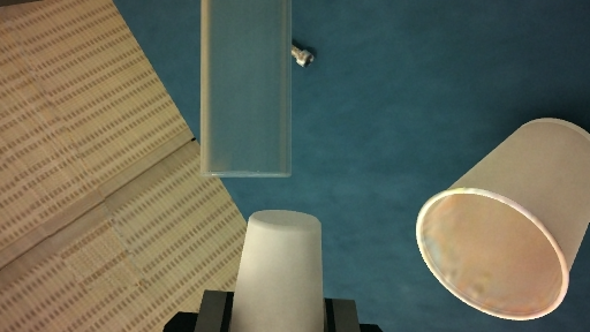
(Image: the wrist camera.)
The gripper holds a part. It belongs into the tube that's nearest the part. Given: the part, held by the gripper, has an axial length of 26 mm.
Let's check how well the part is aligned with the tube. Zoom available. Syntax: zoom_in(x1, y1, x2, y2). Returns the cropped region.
zoom_in(190, 2, 520, 332)
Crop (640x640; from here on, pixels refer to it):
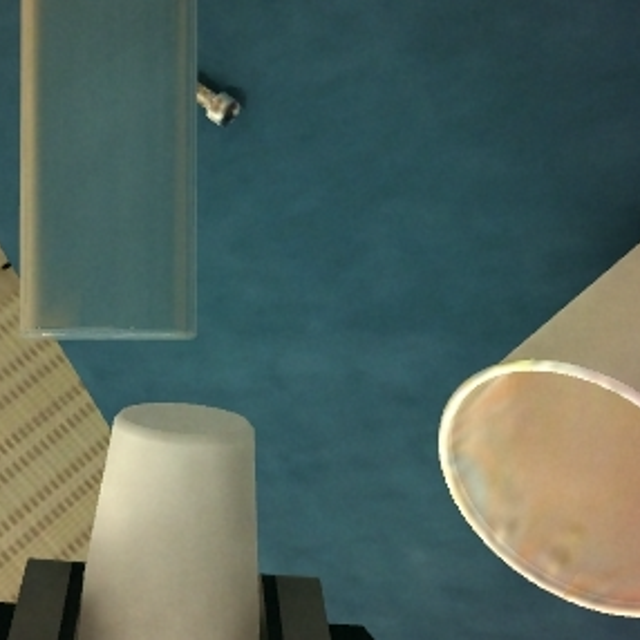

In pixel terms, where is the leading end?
(184, 417)

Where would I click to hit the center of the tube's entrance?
(108, 339)

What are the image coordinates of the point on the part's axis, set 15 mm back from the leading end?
(173, 550)

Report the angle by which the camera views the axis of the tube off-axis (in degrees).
90°

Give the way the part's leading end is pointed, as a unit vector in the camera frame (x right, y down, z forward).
[0.08, -0.98, -0.16]

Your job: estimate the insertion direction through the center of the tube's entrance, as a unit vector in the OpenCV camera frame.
[0.00, -1.00, 0.02]

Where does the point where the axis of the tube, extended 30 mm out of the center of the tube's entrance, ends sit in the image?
(107, 592)

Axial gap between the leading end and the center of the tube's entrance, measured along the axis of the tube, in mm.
8.5 mm

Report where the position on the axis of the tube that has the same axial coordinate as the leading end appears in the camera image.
(108, 410)

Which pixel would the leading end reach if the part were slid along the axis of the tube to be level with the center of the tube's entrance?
(185, 339)

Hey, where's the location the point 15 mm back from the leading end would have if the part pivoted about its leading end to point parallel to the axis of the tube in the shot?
(184, 557)

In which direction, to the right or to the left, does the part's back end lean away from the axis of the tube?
left

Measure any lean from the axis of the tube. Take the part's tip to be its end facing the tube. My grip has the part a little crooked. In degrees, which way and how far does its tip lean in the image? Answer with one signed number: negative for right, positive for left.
-4°

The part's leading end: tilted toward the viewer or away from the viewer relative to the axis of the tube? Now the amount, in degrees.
toward, 10°

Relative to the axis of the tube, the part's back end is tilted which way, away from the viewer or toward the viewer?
away

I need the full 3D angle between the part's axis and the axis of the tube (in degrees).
11°
